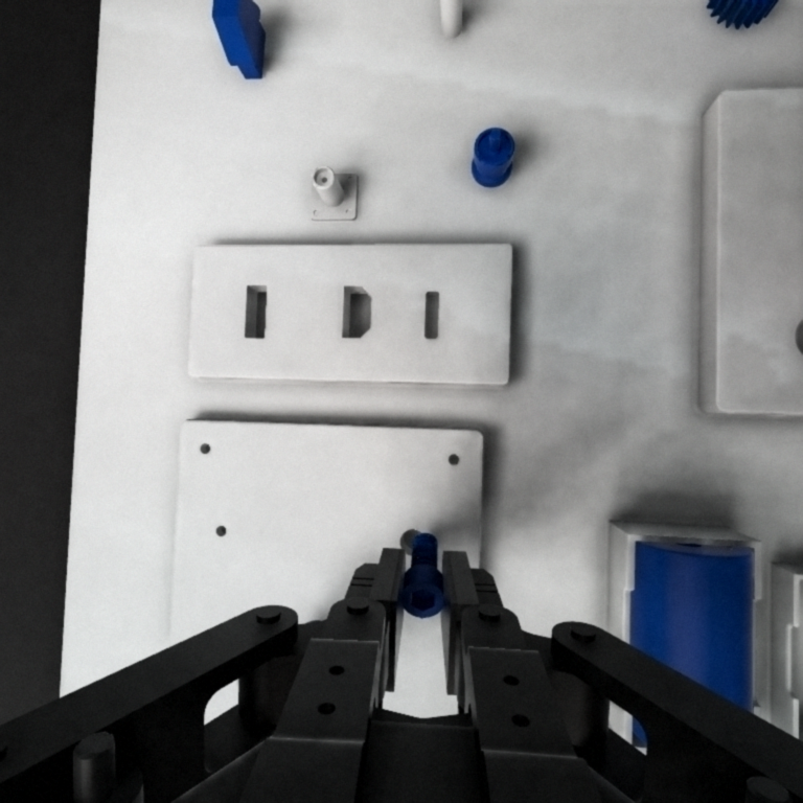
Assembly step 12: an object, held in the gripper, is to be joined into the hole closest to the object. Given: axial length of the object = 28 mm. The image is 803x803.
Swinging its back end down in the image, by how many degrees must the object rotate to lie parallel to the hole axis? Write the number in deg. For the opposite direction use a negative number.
-21
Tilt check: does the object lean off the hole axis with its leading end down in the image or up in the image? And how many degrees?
21 degrees up
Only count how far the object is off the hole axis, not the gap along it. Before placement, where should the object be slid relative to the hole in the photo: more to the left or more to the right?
It should be slid more to the left.
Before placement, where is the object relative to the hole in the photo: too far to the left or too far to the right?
It's too far to the right.
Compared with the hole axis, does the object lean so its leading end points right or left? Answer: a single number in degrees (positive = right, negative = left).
-2
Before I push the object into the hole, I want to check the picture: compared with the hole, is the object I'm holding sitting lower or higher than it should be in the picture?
higher
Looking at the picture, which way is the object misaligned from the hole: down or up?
Up
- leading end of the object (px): [425, 542]
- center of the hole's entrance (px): [413, 542]
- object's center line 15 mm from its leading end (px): [423, 570]
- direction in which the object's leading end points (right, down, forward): [0.07, -0.32, 0.94]
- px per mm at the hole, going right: 2.9
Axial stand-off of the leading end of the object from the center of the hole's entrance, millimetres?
Can't tell exactly when looking along the axis: about 0 to 8 mm. A side view would settle it.
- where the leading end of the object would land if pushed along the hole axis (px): [426, 538]
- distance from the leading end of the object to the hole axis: 5 mm
